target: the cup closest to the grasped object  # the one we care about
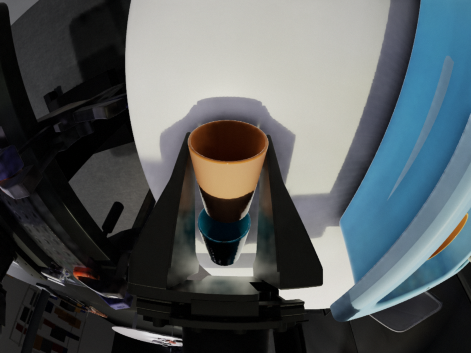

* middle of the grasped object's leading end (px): [226, 205]
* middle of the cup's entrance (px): [224, 220]
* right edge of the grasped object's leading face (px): [249, 205]
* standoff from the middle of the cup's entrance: 22 mm
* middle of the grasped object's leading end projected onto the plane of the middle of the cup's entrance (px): [226, 224]
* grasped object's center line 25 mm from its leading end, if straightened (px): [227, 177]
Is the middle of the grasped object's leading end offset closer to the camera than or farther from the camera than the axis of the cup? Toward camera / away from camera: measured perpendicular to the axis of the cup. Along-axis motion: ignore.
closer
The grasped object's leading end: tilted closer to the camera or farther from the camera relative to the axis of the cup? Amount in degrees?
1° farther
